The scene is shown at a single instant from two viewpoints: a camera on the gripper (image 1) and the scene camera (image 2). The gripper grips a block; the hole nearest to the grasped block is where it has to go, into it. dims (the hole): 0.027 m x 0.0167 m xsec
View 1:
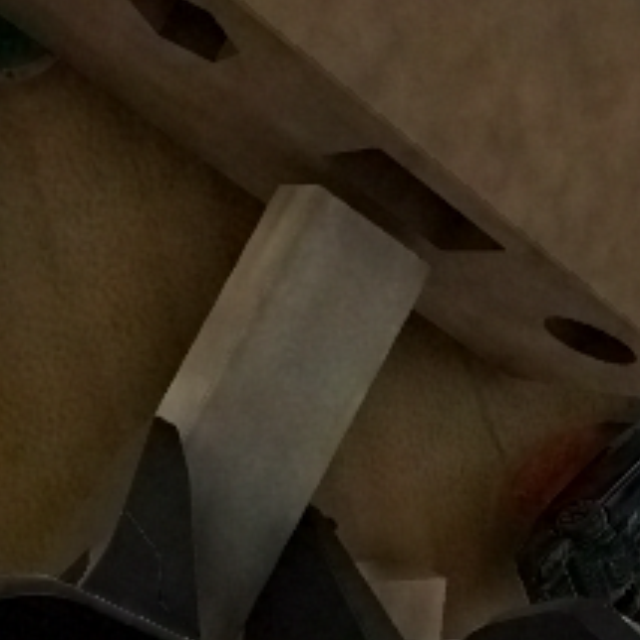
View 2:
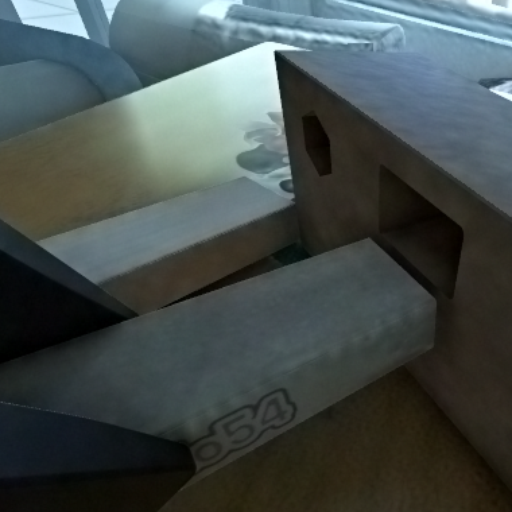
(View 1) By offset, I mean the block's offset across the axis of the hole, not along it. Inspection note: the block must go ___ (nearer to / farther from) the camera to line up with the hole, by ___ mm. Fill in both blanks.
Nearer to, 13 mm
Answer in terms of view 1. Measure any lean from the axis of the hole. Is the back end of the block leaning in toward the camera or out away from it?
away
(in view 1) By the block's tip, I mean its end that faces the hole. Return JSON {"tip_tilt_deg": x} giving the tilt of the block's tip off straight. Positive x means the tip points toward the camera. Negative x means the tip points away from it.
{"tip_tilt_deg": 3}
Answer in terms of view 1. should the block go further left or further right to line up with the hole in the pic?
further right
